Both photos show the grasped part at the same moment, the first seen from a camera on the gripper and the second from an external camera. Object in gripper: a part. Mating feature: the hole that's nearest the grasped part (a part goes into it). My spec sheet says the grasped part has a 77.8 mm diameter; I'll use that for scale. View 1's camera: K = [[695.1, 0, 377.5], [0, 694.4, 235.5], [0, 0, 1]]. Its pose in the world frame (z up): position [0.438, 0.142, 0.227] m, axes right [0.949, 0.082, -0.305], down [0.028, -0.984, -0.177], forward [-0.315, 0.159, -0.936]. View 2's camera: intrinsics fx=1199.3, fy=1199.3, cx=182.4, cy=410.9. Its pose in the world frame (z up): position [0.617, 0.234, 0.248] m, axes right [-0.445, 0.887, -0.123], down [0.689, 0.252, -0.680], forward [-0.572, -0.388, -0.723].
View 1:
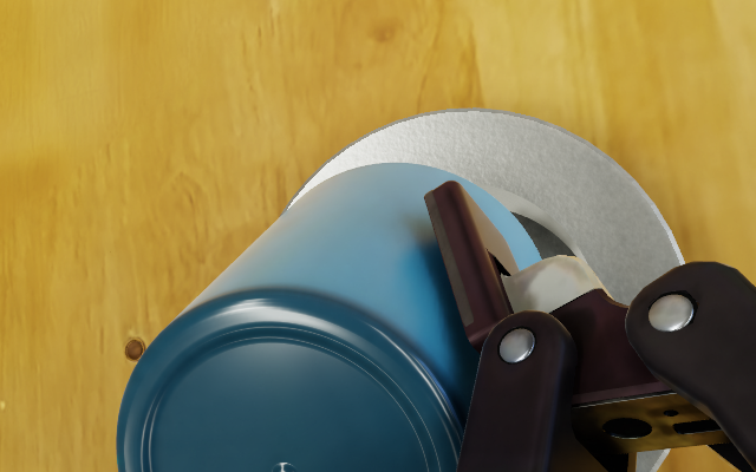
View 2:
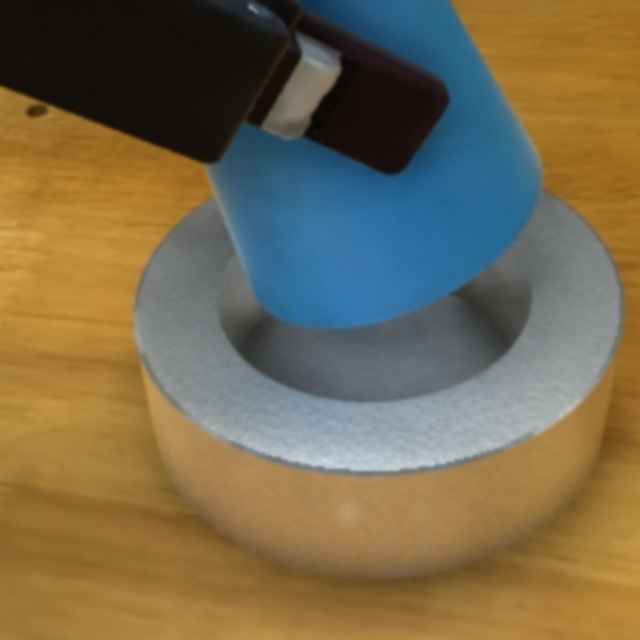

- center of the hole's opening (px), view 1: [449, 324]
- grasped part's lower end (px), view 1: [397, 313]
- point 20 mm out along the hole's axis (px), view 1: [431, 319]
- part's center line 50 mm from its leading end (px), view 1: [345, 389]
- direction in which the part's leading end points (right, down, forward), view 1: [0.22, -0.18, 0.96]
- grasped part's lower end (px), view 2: [389, 219]
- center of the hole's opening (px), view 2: [371, 289]
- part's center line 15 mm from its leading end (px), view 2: [367, 173]
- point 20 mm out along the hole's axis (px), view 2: [370, 228]
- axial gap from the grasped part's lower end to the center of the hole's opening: 15.3 mm
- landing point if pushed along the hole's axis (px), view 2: [389, 265]
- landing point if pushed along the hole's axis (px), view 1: [412, 317]

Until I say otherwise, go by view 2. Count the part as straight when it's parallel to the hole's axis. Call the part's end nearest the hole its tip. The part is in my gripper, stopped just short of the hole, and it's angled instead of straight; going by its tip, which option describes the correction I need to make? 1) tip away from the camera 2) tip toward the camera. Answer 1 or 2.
1

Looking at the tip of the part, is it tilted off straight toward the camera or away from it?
Toward

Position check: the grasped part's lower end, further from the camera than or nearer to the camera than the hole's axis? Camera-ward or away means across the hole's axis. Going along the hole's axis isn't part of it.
further

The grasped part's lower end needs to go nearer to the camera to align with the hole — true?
yes

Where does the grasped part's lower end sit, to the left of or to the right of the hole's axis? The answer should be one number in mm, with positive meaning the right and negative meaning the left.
4.6

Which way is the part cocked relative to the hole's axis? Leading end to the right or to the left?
right

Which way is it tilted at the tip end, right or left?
right

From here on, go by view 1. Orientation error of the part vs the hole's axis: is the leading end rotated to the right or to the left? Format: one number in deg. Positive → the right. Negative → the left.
-4

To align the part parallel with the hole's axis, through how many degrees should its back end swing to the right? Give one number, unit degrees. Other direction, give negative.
-4
